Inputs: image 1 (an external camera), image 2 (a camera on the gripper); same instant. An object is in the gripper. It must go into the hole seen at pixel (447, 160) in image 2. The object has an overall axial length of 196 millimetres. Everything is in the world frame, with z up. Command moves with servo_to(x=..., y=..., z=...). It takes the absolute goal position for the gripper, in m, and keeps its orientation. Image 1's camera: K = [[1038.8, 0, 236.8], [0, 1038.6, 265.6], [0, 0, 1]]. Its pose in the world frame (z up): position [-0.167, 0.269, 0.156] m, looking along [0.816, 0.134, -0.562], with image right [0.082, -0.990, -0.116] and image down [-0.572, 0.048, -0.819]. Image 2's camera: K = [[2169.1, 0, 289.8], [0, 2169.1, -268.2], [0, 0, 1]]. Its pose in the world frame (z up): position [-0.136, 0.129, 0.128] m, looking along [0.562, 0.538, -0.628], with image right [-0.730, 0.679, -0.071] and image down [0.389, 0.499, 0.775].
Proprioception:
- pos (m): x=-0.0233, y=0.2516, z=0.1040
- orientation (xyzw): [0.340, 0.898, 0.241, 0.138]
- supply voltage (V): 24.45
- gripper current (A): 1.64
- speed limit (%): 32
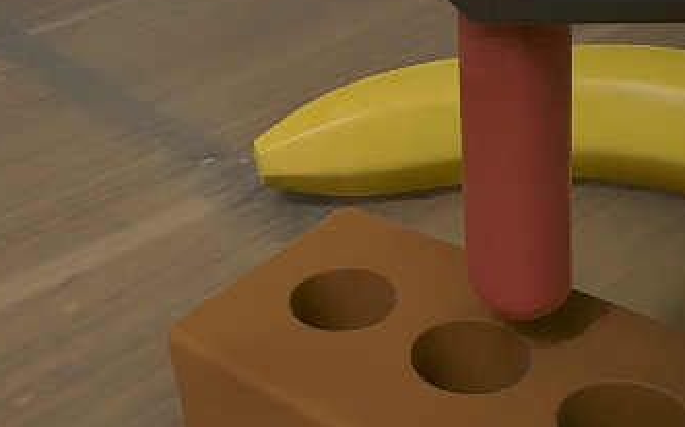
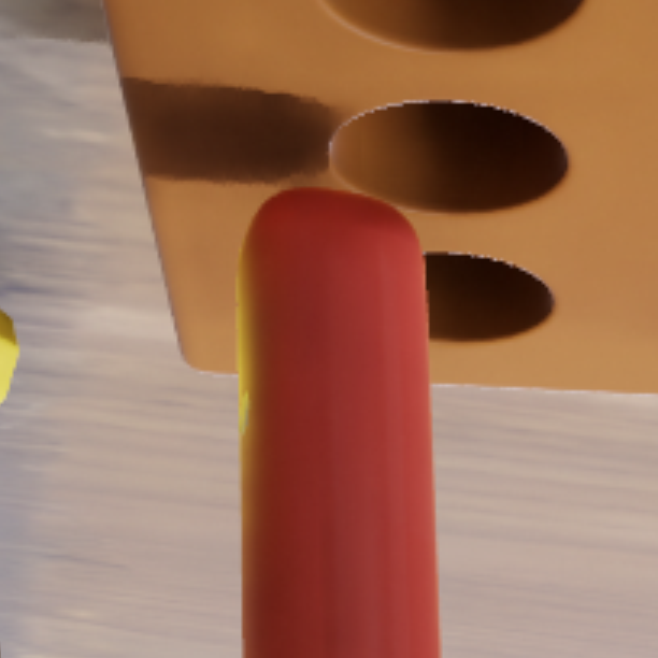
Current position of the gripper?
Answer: x=-0.0233, y=0.2516, z=0.1040

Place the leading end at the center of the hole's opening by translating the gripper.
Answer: servo_to(x=-0.0287, y=0.2600, z=0.0979)
